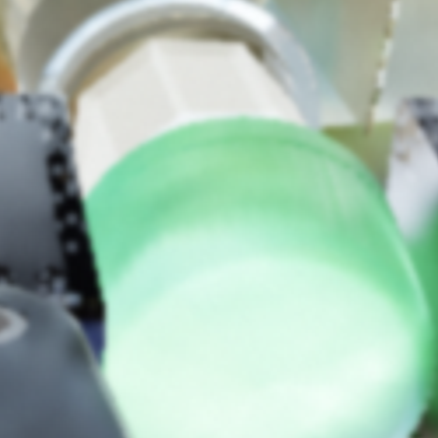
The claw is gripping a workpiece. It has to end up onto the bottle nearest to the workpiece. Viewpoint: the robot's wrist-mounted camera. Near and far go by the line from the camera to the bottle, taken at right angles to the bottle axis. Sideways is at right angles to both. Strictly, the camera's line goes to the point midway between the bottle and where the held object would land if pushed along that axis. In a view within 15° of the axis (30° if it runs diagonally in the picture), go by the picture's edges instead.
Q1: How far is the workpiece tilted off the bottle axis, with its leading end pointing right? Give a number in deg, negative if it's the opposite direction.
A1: 6

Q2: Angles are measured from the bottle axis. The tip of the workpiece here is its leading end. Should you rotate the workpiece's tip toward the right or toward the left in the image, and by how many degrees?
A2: Toward the left, 6°

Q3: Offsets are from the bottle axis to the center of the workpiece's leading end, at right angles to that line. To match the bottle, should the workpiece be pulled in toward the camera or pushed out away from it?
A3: Pushed out
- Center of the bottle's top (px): [214, 215]
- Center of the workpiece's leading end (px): [229, 257]
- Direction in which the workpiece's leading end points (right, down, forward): [0.02, -0.49, 0.87]
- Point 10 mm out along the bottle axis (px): [244, 279]
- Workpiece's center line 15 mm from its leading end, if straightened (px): [279, 365]
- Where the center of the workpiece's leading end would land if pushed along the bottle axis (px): [200, 194]
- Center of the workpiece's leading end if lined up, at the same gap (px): [243, 278]
